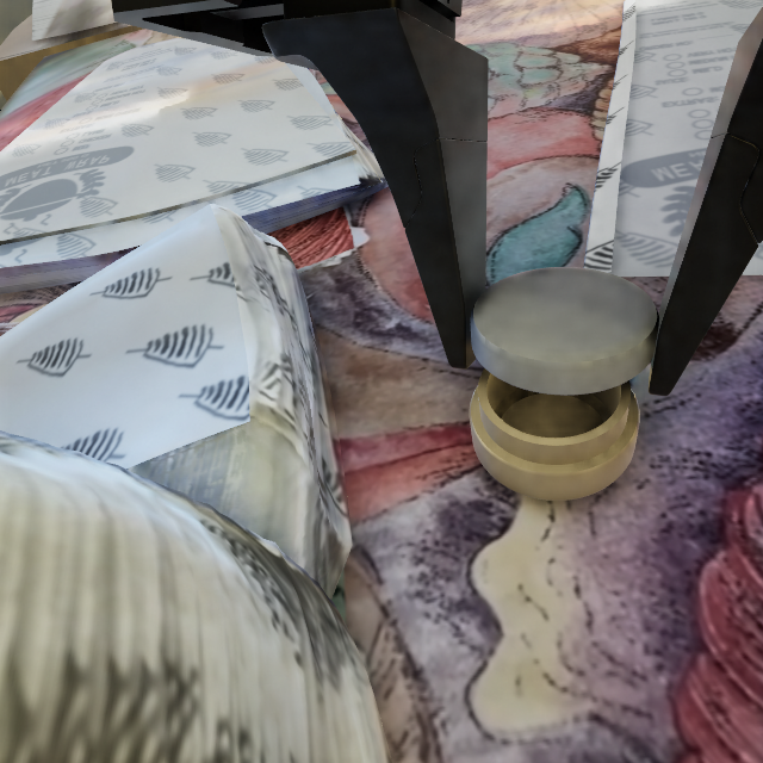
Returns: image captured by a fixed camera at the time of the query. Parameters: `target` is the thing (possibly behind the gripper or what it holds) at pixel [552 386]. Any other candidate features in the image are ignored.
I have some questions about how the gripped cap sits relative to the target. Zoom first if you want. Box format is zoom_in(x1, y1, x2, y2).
zoom_in(440, 220, 710, 490)
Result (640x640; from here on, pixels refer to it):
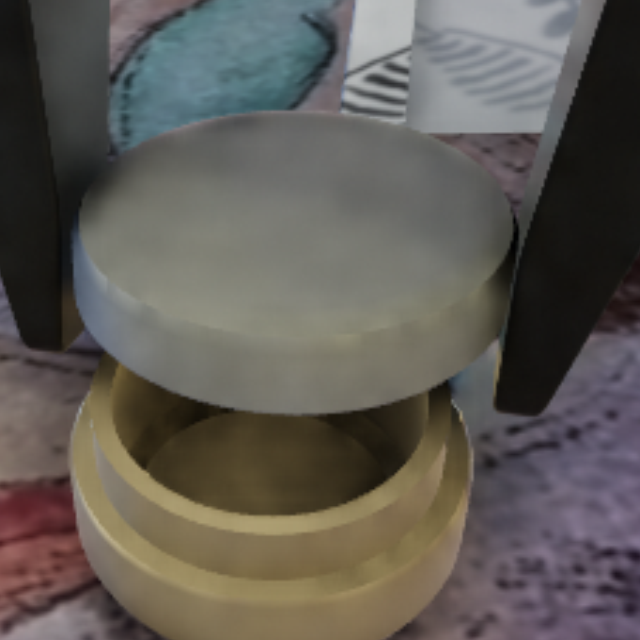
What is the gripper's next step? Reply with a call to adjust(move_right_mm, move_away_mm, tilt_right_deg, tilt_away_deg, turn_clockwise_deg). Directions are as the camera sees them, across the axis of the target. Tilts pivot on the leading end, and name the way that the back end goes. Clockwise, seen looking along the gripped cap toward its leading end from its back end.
adjust(-1.4, -6.5, -1, -8, 0)
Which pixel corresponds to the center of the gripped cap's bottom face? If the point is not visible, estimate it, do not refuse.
(283, 283)
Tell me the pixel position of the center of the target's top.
(265, 395)
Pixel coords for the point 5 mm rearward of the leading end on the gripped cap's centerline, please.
(286, 239)
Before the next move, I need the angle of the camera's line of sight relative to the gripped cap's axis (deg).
55
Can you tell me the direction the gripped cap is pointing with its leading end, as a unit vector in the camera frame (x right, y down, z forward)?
[0.13, 0.78, 0.62]
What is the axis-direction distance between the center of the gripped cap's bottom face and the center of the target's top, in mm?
8.6
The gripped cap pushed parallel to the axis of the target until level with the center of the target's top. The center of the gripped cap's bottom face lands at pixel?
(281, 347)
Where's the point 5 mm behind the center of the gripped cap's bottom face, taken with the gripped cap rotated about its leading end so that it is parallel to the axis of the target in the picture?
(284, 244)
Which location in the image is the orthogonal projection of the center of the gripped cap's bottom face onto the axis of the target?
(266, 331)
